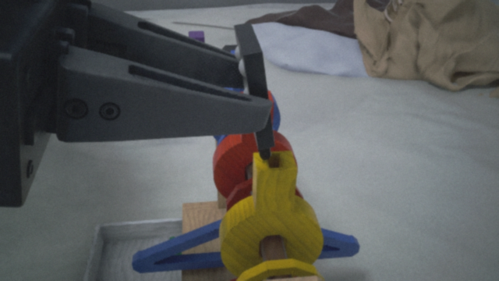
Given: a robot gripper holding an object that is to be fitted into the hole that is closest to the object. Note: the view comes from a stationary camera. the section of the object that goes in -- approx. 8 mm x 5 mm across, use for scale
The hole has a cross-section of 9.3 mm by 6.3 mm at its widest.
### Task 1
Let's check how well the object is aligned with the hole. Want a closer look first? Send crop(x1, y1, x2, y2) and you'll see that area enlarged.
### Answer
crop(230, 100, 330, 200)
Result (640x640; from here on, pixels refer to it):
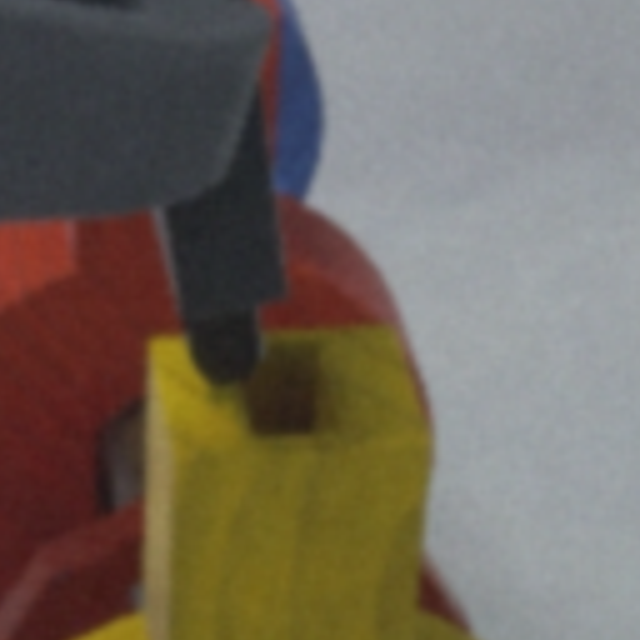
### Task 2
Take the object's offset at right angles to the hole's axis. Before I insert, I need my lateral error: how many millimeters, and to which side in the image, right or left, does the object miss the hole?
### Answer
4.5 mm, left
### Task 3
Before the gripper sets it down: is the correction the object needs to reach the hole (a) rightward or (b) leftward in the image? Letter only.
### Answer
a
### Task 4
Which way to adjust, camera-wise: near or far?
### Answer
Near.
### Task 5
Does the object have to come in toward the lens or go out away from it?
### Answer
in
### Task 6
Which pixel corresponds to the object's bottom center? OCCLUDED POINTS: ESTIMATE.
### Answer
[224, 360]
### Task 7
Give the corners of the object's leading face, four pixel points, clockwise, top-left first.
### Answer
[188, 336], [243, 326], [261, 384], [204, 395]
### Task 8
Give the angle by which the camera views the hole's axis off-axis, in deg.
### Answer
54°
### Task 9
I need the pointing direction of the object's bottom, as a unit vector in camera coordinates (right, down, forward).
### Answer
[0.14, 0.81, 0.58]
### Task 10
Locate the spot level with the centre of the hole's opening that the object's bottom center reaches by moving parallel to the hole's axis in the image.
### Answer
[223, 374]
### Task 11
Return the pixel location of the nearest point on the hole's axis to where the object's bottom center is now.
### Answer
[288, 372]
